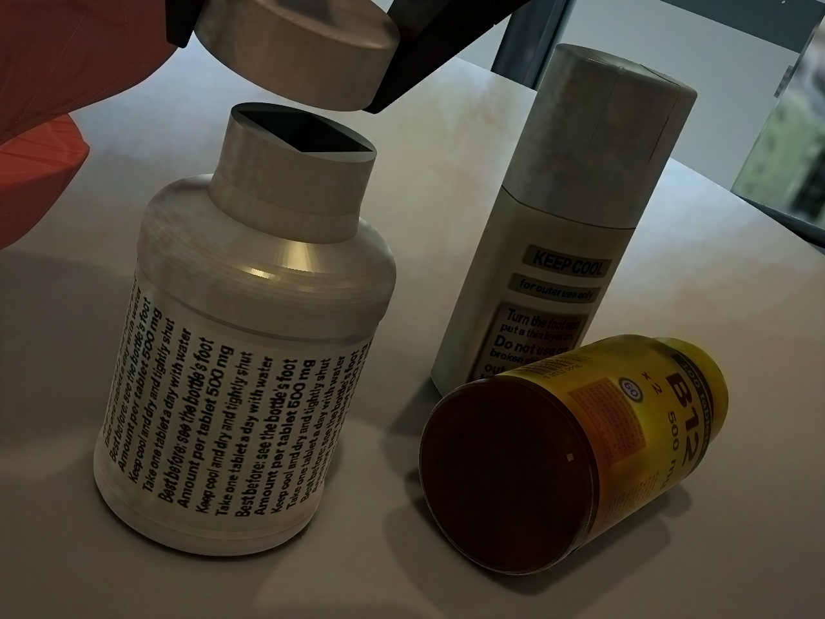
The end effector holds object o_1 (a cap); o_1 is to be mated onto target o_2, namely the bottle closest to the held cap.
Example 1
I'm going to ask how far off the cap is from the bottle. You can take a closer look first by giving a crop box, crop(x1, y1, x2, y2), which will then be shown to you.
crop(120, 0, 460, 340)
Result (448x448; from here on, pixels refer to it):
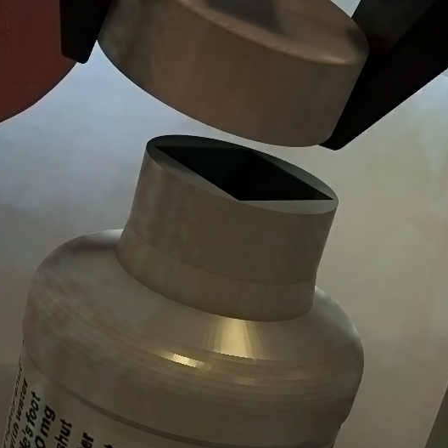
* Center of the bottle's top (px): [244, 172]
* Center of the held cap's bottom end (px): [219, 77]
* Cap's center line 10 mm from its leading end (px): [242, 18]
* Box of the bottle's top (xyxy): [146, 134, 338, 214]
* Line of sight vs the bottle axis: 74°
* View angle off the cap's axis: 70°
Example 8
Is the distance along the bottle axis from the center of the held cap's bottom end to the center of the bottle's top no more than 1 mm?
No
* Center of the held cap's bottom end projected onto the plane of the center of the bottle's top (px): [201, 146]
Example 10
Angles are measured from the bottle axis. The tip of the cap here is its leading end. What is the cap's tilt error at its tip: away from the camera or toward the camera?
The tip is off by 8° away from the camera.
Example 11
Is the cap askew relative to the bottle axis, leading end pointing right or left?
Left
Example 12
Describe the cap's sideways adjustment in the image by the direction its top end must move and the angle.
Left, 7°
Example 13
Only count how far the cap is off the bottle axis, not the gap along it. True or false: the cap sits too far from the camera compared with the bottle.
True
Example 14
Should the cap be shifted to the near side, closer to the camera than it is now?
Yes
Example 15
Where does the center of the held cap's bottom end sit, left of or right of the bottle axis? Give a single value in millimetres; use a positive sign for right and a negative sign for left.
-8
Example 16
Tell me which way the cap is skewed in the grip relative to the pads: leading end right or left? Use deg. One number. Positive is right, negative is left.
0
